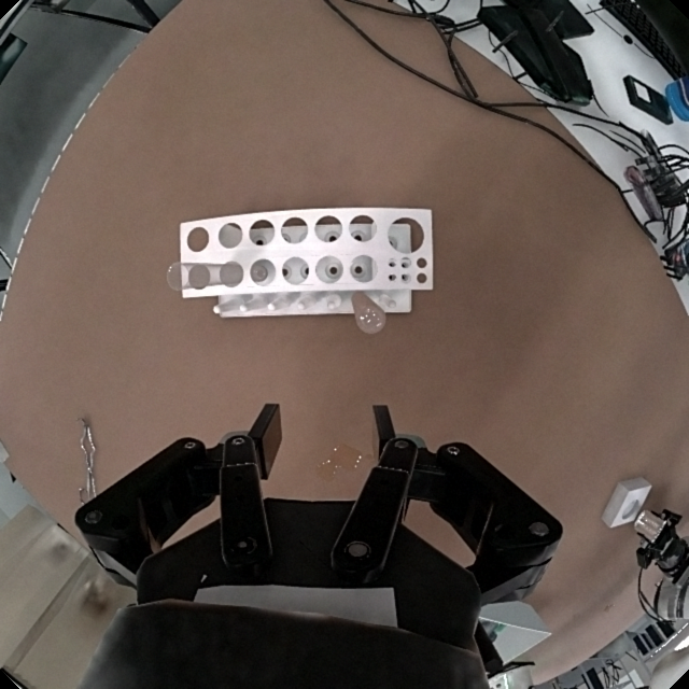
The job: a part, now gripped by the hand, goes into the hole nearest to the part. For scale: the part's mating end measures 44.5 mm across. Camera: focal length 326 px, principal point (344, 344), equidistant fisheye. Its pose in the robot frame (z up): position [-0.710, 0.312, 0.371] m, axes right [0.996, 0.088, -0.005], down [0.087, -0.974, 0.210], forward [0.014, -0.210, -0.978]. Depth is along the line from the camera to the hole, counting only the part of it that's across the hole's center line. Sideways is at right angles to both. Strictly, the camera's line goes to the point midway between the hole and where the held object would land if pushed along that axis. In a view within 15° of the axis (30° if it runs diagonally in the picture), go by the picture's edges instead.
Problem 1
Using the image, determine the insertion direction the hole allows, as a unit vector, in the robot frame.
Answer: [0.00, 0.00, -1.00]

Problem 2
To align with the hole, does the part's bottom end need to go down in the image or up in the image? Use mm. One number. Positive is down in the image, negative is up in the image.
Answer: -0.8

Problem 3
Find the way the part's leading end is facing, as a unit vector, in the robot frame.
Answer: [-0.28, -0.02, -0.96]

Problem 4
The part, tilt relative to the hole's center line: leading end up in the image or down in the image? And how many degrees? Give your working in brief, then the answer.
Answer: Leading end at (639, 518)
50 mm back along its center line: (656, 530)
If it were straight, that would be at (653, 532)
The difference has a component of 4.0 px up in the image
At about 0.52 px/mm, that's 4.0 / 0.52 = 7.7 mm
Its back end leans asin(7.7 / 50) = 9° that way, so its leading end points down in the image
Answer: 9° down

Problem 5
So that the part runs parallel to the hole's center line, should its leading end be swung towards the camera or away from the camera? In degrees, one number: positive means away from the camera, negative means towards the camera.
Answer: +13

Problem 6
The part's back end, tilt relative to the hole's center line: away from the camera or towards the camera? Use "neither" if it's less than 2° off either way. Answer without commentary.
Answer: away

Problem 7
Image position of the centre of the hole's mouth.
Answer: (630, 509)

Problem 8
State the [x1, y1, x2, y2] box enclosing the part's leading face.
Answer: [633, 509, 644, 527]

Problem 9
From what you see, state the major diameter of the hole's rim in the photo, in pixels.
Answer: 25

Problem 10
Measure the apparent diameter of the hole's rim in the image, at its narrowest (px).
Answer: 9

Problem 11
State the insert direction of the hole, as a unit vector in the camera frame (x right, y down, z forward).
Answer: [0.01, -0.21, 0.98]

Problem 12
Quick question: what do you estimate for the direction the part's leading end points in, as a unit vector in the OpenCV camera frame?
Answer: [-0.27, -0.21, 0.94]
